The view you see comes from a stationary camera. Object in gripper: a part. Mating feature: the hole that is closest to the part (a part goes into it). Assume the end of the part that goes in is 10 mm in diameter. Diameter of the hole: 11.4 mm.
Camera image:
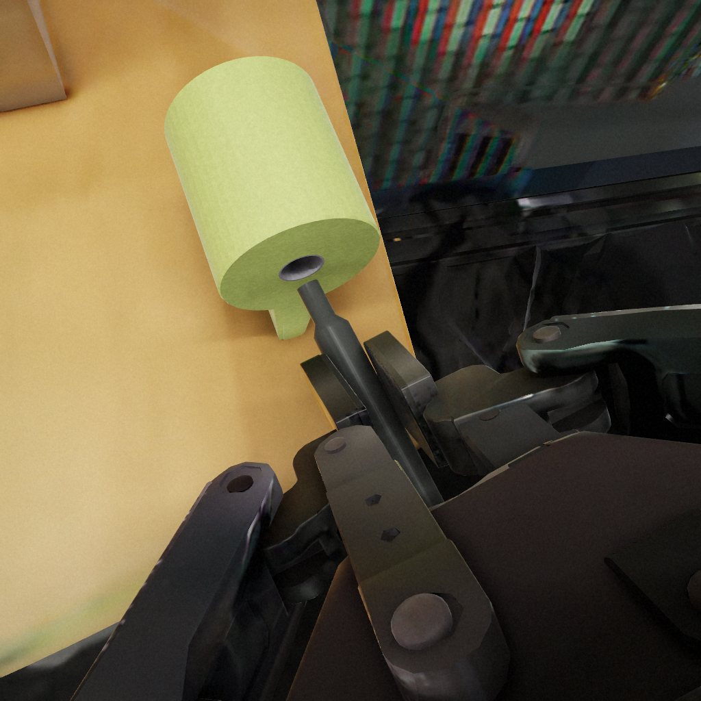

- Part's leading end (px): (307, 285)
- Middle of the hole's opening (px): (301, 268)
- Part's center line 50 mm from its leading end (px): (400, 461)
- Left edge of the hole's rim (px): (280, 276)
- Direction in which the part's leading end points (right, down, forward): [-0.46, -0.88, 0.10]
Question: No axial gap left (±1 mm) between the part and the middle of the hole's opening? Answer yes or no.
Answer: No
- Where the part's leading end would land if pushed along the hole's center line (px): (300, 267)
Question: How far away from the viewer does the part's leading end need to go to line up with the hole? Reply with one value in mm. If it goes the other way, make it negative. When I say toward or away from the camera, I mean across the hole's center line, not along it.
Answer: 0.6
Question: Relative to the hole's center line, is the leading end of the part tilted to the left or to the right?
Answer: Left
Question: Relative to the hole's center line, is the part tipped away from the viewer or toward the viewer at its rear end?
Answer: Away
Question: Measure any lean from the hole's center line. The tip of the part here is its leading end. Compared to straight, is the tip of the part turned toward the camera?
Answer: Yes
